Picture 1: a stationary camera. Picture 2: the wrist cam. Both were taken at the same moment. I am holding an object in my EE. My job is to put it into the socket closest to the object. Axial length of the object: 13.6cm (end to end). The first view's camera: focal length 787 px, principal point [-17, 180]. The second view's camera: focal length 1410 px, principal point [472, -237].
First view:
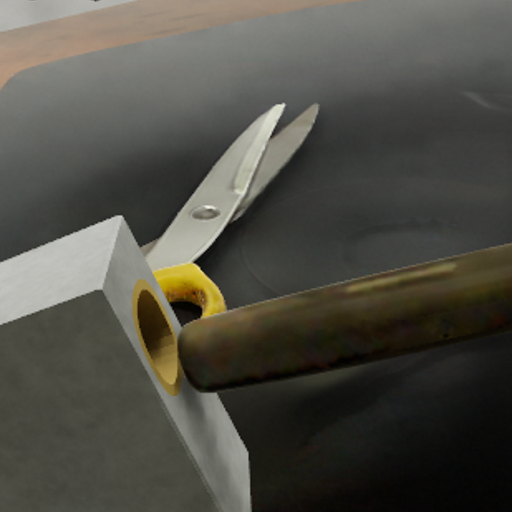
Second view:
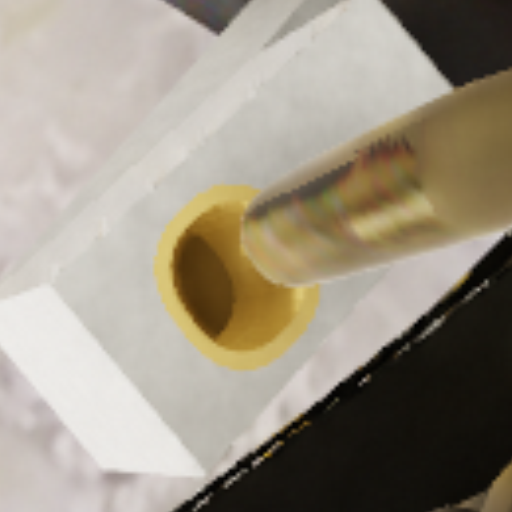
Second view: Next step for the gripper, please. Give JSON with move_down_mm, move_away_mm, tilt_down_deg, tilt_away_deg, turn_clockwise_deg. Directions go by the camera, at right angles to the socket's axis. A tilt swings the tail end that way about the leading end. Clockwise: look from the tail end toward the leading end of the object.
{"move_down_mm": 2.9, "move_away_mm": -5.1, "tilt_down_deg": 2, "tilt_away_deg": -4, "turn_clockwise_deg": 0}
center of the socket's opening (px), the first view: [157, 335]
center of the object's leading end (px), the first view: [183, 360]
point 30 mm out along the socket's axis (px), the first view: [343, 274]
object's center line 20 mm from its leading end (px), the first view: [308, 332]
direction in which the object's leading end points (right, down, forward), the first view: [-0.87, 0.31, 0.40]
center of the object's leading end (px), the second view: [279, 236]
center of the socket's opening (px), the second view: [239, 274]
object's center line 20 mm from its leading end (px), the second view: [357, 207]
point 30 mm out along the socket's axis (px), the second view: [340, 248]
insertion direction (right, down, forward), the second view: [-0.47, 0.38, 0.80]
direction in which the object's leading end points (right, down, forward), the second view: [-0.52, 0.41, 0.75]
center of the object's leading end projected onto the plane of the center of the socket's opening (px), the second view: [273, 238]
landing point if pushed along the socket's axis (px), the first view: [173, 363]
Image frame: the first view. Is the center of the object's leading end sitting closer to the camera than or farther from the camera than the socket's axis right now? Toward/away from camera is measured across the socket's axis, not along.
farther
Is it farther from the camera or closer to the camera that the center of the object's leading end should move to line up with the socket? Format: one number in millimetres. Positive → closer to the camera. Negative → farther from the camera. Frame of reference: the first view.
+3.0
